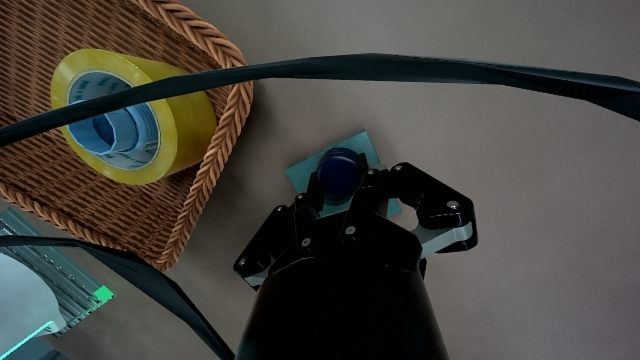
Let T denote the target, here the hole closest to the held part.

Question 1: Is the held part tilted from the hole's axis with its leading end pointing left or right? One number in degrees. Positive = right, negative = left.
-1

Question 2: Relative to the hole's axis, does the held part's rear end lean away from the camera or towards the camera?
away

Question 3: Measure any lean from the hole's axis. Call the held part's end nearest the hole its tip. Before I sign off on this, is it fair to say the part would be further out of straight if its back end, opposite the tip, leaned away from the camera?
Yes

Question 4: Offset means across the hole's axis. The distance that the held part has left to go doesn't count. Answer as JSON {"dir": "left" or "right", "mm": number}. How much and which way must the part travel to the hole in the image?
{"dir": "left", "mm": 6}

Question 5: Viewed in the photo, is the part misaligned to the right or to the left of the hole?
Right

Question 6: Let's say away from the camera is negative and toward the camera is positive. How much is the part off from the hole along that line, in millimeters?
+24 mm

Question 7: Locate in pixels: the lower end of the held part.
(340, 168)

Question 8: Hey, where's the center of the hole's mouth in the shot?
(333, 186)

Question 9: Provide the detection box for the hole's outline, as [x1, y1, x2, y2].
[311, 165, 355, 205]

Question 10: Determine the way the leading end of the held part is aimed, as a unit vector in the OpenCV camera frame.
[0.08, -0.53, 0.85]

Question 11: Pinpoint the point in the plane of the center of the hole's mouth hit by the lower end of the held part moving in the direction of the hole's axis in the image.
(340, 165)
